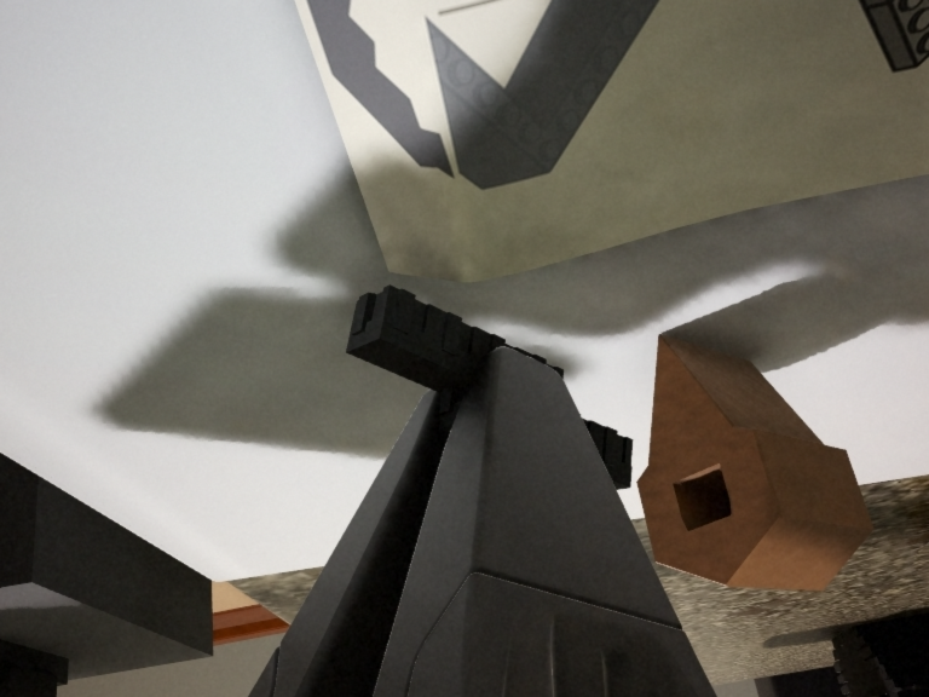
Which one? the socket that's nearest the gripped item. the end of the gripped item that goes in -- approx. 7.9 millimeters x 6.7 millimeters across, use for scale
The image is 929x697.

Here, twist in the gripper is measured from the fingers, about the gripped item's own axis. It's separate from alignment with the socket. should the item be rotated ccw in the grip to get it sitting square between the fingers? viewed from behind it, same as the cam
yes
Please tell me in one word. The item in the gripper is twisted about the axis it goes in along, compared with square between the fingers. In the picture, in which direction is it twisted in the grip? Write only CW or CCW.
CW
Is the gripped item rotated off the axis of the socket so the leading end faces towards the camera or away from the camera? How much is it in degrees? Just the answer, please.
towards, 4°
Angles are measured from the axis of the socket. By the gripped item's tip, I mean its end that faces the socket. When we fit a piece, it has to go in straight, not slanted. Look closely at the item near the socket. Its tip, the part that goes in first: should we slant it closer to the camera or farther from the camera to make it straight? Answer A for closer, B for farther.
B
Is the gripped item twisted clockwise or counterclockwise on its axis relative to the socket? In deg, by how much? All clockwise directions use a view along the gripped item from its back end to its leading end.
clockwise, 13°
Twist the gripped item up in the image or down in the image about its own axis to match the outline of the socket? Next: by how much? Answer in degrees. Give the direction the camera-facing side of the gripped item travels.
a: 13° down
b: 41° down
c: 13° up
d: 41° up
c
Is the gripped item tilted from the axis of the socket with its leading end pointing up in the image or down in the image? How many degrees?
down, 11°
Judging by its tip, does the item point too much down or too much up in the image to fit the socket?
down
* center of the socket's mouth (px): [702, 498]
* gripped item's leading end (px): [614, 467]
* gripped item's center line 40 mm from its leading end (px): [373, 364]
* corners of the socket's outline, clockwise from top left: [672, 483], [719, 463], [733, 514], [685, 532]
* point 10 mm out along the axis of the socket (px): [659, 492]
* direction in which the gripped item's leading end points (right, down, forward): [0.77, 0.36, 0.53]
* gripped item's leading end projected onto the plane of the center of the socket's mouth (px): [707, 482]
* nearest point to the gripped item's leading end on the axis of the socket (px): [608, 485]
